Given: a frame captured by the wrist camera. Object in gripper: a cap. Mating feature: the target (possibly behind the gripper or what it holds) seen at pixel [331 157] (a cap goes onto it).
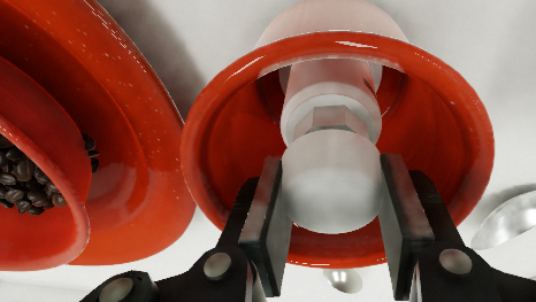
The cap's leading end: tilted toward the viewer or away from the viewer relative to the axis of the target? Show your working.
If it were straight, the cap would be seen about 41° from end-on
It's seen about 47° from end-on
Its rear end leans 47 - 41 = 6° away from the viewer, so its leading end points toward the viewer
Final answer: Toward

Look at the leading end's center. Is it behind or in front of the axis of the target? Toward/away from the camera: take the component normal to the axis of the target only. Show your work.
Leading end at [330, 167], target at [331, 157]
Gap along the axis ≈ 3.3 mm
Pushed straight on, it lands at [330, 161]
Its miss has a component of 3.6 px away from the viewer
Scale that way ≈ 2.35 px/mm
Offset = 3.6 / 2.35 = 1.5 mm
Final answer: Behind
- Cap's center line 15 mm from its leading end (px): [331, 206]
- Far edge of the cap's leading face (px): [331, 198]
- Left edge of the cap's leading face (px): [281, 168]
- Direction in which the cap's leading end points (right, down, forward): [0.04, -0.73, 0.68]
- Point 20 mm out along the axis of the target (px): [332, 203]
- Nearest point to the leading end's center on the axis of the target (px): [331, 164]
